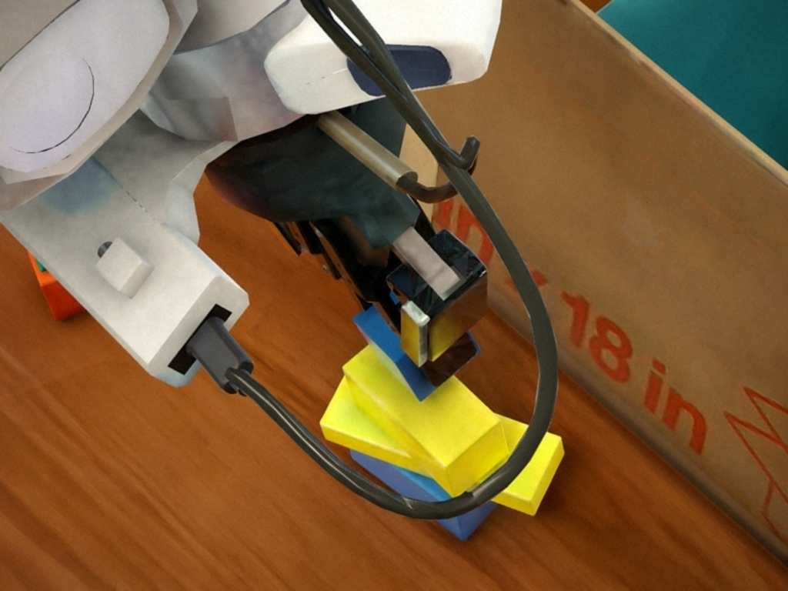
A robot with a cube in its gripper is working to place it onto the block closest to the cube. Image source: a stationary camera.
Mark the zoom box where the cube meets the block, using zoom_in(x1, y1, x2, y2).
zoom_in(230, 170, 600, 540)
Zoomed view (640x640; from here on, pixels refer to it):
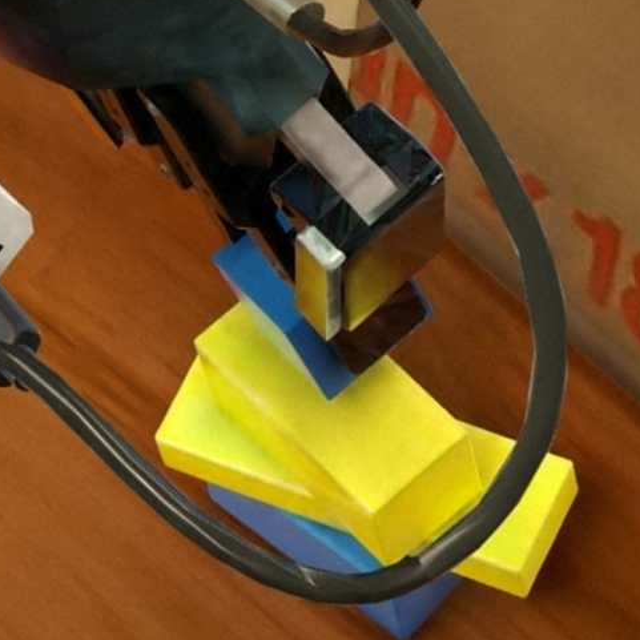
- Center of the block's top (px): [329, 384]
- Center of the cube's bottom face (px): [345, 320]
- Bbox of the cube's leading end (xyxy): [255, 239, 436, 403]
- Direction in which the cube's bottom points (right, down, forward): [0.33, 0.54, 0.78]
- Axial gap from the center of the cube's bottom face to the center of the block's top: 12 mm
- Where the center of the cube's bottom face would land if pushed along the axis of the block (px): [352, 345]
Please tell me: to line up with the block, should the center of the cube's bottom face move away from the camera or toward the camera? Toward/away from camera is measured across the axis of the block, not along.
Toward
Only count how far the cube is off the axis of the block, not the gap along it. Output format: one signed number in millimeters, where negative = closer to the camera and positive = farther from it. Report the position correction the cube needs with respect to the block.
-8
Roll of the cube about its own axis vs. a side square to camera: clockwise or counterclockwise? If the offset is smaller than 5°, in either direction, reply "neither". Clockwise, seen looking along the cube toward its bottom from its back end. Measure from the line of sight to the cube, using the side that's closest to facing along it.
Counterclockwise
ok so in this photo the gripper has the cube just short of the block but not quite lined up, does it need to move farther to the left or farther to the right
farther to the left
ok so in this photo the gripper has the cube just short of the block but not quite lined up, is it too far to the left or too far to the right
too far to the right
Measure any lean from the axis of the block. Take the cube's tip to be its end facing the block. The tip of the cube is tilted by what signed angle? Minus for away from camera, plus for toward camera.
+7.4°
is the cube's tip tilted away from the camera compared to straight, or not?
no
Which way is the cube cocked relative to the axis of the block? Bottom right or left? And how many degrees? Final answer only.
Right, 10.2°
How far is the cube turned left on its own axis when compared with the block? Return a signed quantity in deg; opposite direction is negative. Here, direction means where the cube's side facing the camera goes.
3.9
